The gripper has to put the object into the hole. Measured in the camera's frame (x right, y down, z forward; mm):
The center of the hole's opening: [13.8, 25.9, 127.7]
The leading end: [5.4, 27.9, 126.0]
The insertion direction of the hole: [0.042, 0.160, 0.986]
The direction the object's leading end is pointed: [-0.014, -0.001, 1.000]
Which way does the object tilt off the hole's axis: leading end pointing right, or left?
Left
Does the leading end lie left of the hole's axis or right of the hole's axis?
Left
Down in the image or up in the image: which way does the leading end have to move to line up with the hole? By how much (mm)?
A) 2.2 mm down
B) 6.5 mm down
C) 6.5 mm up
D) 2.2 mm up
D
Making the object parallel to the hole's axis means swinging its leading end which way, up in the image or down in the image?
Down
